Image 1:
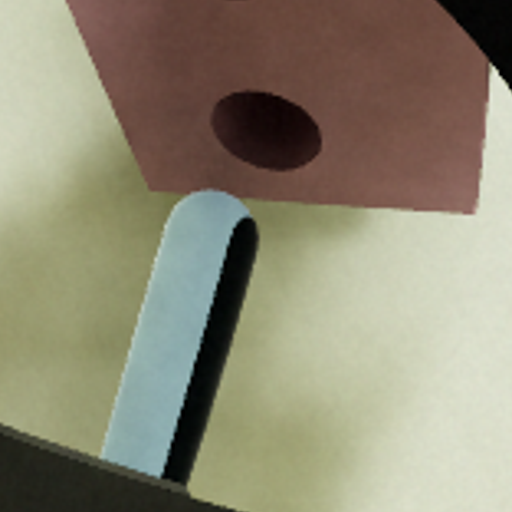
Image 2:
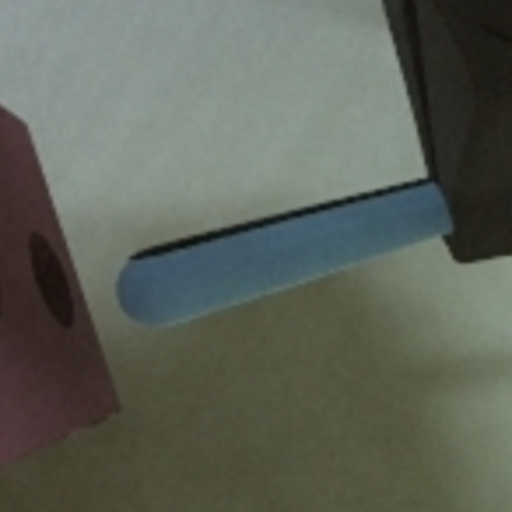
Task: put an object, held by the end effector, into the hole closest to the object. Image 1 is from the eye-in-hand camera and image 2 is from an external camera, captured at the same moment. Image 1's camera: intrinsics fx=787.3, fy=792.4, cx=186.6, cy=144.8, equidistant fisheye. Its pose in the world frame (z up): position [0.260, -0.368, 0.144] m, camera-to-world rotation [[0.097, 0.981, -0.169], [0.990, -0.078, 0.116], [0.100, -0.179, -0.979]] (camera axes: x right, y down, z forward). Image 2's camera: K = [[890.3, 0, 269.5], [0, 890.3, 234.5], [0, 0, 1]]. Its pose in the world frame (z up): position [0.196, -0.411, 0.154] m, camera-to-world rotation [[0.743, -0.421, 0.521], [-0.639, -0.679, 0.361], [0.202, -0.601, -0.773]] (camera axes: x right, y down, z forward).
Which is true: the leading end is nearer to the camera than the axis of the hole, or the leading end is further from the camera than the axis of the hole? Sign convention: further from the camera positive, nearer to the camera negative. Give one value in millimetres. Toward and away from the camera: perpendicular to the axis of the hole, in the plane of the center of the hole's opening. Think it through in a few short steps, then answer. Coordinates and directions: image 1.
Image 1: leading end at (223, 197), hole at (265, 133)
Image 2: leading end at (117, 299), hole at (52, 279)
Let g be the gap along the axis, d the offset away from image 1's camera, and s the offset to the right in image 1
s ≈ -3.6 mm
In image 1 it looks 10.5 mm out along the axis: 0.79 g + 0.61 d + 0.01 s = 10.5
In image 2 it looks 8.6 mm out along the axis: 0.97 g + 0.22 d + 0.11 s = 8.6
Solving: g = 7.6 mm, d = 7.4 mm
=> +7.4

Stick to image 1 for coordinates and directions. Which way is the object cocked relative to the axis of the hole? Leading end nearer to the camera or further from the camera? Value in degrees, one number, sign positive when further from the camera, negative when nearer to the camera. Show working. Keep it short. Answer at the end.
If it were straight, the object would be seen about 58° from end-on
It's seen about 65° from end-on
Its rear end leans 65 - 58 = 7° further from the camera, so its leading end points nearer to the camera
=> -7

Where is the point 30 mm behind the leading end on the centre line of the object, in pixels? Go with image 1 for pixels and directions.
(162, 394)

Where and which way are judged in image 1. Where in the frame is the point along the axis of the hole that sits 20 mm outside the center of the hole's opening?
(236, 252)

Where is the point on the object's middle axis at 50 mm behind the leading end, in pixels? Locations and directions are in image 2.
(410, 219)

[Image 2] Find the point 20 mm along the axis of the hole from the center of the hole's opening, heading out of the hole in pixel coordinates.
(172, 236)

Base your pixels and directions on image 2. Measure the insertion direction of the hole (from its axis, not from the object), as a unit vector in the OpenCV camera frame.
[-0.94, 0.34, 0.01]

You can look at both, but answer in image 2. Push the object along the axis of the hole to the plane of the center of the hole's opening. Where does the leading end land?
(73, 315)

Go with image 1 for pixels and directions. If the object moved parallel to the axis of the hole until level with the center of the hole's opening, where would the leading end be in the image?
(234, 155)

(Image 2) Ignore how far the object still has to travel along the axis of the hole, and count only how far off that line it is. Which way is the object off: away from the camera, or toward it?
away

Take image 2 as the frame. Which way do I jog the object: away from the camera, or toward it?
toward
